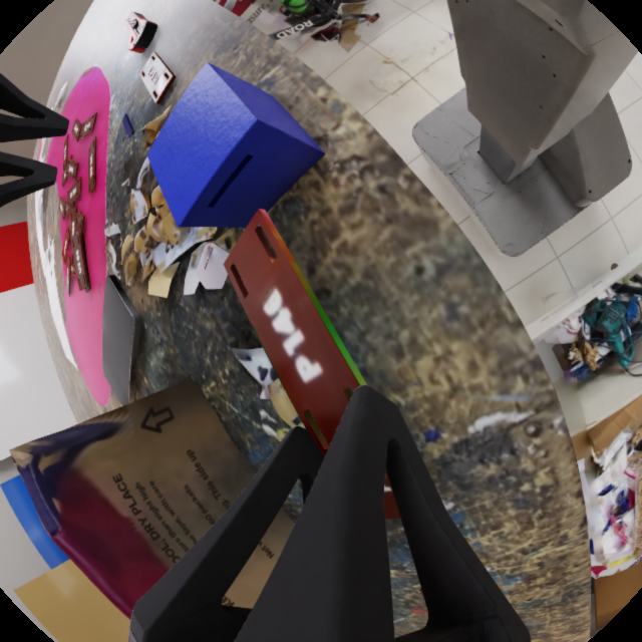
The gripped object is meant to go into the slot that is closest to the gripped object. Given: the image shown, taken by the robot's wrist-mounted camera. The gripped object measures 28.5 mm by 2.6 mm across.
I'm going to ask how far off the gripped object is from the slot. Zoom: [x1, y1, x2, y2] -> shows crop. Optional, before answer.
[50, 100, 410, 460]
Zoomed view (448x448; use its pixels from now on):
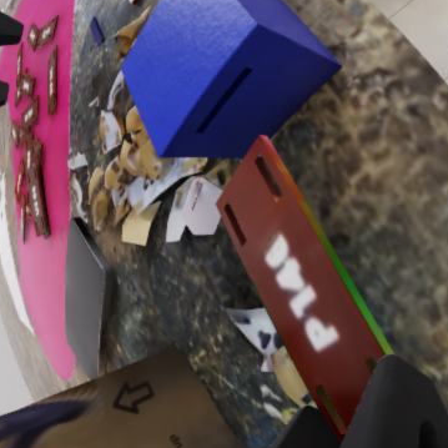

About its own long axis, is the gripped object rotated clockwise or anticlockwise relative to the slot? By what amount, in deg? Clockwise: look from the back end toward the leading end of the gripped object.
7 degrees anticlockwise

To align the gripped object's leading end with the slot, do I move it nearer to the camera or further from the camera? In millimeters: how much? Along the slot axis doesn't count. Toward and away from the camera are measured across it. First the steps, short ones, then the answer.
Leading end at (238, 171), slot at (222, 102)
Gap along the axis ≈ 26.5 mm
Pushed straight in, it lands at (202, 109)
Its miss has a component of 3.6 px nearer to the camera
Scale that way ≈ 1.83 px/mm
Offset = 3.6 / 1.83 = 2.0 mm
So: 2.0 mm further

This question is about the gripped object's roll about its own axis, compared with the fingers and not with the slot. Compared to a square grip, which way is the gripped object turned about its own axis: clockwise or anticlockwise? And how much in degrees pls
7 degrees anticlockwise

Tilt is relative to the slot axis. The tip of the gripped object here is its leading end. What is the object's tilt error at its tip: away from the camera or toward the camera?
The tip is off by 9° away from the camera.

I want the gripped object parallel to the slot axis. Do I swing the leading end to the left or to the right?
Left
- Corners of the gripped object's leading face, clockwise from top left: (259, 134), (267, 135), (222, 203), (215, 203)
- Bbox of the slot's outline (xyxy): [194, 67, 253, 133]
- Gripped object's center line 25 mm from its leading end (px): (275, 242)
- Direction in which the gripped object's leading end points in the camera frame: [-0.48, -0.84, 0.23]
